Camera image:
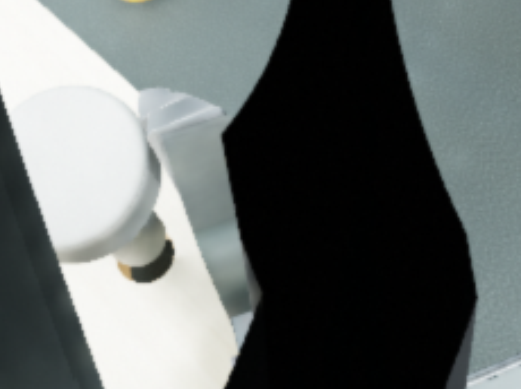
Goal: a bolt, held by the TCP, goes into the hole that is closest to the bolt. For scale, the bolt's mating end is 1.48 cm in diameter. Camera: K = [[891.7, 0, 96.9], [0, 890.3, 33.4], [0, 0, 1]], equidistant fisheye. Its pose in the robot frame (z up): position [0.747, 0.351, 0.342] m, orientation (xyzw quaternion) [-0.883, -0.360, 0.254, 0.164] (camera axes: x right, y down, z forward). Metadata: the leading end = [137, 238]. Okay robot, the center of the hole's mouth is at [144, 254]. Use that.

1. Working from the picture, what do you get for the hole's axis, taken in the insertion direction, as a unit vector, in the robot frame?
[0.00, 0.00, -1.00]
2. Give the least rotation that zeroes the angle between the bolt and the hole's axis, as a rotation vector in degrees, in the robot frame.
[0, -2, 0]
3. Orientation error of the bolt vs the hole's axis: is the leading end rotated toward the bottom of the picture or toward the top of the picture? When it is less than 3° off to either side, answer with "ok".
ok
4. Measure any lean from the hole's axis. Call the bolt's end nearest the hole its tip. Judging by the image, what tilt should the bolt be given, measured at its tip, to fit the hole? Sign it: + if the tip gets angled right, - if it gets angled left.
2°
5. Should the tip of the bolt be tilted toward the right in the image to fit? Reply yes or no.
yes
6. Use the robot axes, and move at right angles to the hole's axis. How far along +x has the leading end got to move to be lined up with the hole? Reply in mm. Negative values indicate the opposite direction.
-1.9
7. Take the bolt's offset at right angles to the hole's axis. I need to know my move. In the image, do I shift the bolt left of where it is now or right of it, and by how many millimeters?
Left of it, 2.7 mm
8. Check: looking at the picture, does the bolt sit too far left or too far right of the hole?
Too far right
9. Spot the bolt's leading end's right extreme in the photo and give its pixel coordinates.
[166, 235]
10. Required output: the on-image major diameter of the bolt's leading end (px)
60 px
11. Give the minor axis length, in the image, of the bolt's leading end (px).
55 px
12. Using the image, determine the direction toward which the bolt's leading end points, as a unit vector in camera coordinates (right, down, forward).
[0.30, 0.45, 0.84]
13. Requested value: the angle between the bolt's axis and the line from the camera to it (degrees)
21°
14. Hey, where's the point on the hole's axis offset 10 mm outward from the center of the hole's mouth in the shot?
[133, 244]
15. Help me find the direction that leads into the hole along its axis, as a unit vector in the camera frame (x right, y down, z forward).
[0.33, 0.47, 0.82]
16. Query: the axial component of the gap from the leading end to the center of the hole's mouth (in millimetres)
15.4 mm
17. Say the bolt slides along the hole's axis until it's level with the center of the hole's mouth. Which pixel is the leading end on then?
[155, 254]
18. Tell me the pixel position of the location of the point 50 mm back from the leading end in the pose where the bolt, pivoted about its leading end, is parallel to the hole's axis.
[62, 166]
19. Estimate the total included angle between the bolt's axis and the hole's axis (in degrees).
2°
